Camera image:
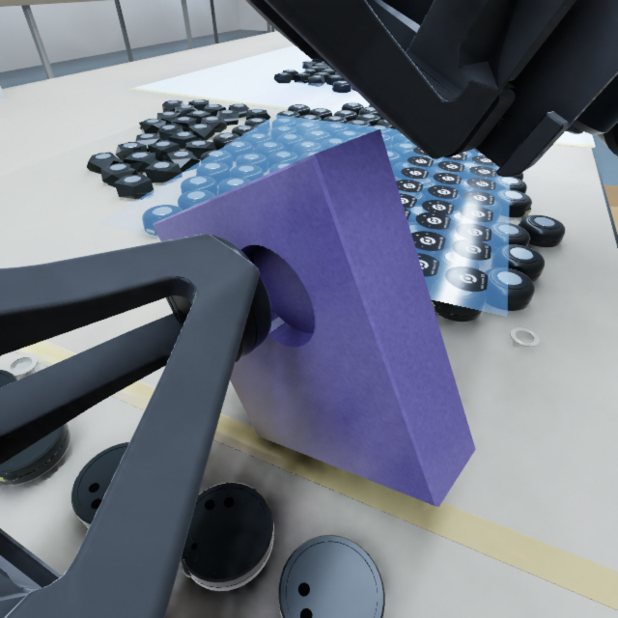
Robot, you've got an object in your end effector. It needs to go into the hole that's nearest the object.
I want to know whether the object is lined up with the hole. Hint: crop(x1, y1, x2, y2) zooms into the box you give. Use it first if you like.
crop(90, 40, 440, 390)
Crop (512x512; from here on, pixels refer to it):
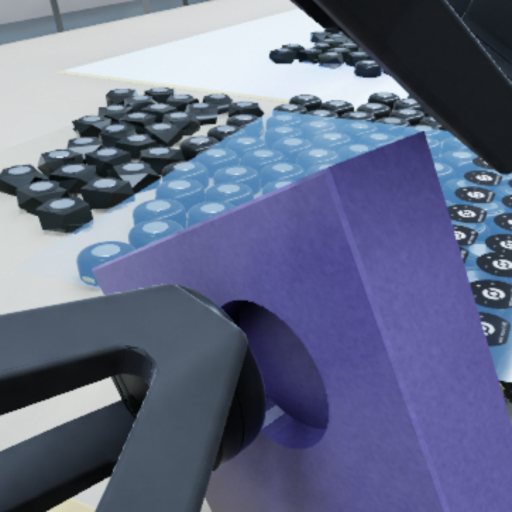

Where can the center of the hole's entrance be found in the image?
x=264, y=378

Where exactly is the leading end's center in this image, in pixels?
x=218, y=359

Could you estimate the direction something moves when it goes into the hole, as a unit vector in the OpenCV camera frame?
[0.66, -0.47, 0.58]

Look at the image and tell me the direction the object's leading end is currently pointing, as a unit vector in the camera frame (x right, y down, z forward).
[0.67, -0.46, 0.58]

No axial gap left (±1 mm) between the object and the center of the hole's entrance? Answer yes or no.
No

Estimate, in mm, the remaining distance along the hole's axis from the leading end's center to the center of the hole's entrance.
10 mm

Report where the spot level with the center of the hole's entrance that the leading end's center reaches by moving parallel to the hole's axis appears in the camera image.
x=261, y=334

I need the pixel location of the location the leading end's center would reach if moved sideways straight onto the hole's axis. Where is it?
x=224, y=403

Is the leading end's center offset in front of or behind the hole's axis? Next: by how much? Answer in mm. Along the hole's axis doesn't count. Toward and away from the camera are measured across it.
In front, 6 mm

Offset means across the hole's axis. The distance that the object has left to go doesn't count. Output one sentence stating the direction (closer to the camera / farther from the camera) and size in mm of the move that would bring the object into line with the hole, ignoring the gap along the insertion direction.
Move it 6 mm farther from the camera.

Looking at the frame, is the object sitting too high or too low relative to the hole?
Too high

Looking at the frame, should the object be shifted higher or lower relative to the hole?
Lower

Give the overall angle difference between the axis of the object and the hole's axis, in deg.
1°
